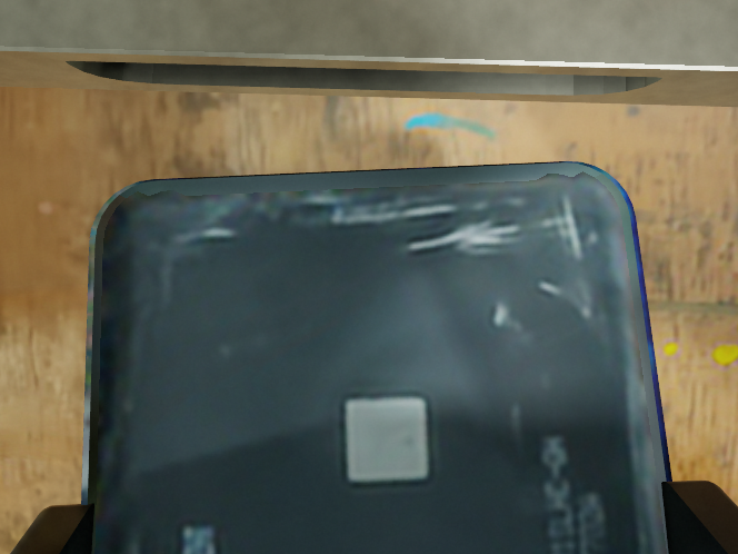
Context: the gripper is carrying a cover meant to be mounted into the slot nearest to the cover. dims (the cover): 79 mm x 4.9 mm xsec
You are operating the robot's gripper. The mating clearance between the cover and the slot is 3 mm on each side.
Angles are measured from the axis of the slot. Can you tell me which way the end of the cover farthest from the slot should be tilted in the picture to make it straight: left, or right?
Left
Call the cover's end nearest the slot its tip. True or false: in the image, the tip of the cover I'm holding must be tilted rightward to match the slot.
True
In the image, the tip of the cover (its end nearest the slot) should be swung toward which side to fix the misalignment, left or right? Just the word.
right
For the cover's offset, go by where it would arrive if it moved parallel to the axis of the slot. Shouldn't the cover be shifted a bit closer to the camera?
Yes
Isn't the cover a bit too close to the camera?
No
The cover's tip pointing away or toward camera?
away
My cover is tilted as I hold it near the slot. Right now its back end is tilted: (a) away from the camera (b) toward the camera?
b
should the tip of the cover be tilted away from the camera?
no
